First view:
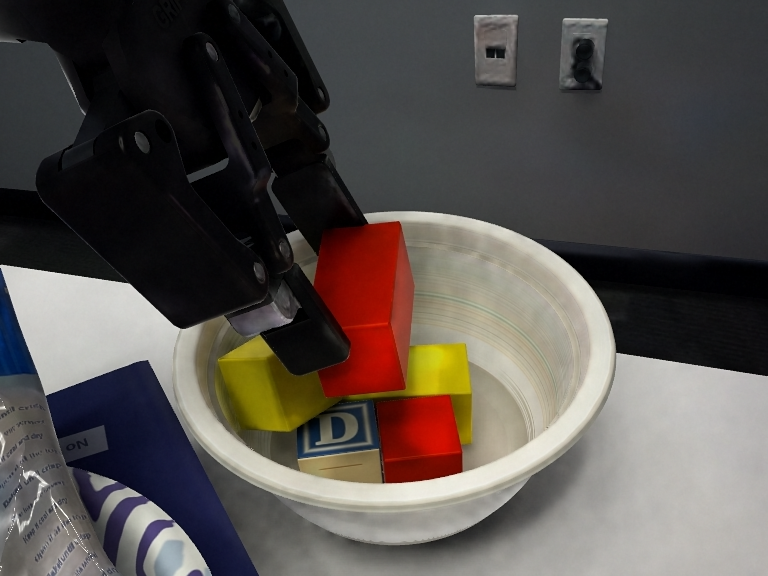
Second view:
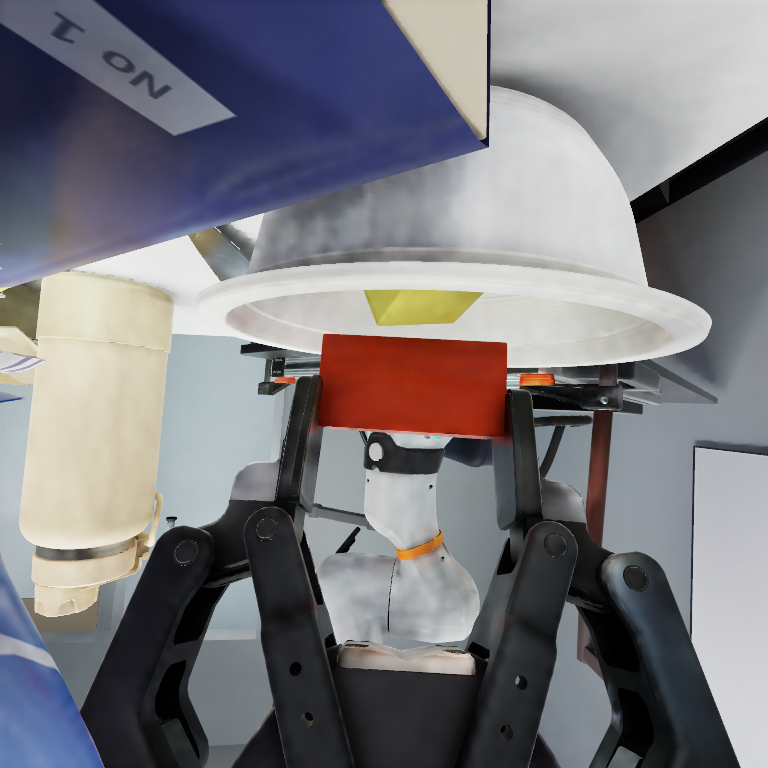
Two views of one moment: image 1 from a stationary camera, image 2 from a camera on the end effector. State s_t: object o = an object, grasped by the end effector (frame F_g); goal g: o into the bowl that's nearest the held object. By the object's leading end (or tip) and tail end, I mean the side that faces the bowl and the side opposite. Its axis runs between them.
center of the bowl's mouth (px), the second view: (433, 342)
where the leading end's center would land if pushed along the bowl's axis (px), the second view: (413, 338)
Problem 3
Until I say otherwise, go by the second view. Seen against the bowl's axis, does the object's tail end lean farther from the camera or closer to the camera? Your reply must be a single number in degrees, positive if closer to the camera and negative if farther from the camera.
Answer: 5
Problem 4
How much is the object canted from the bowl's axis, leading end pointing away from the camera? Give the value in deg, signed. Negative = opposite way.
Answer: 5
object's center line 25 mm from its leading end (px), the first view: (360, 282)
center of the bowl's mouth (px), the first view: (391, 331)
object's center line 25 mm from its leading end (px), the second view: (409, 419)
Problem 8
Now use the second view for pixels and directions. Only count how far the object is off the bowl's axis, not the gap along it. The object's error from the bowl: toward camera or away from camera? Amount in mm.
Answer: Toward camera, 6 mm.
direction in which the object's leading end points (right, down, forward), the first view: [0.16, 0.78, 0.60]
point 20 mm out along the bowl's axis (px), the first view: (388, 287)
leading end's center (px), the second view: (413, 346)
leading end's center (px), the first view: (373, 338)
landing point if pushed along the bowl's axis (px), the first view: (373, 344)
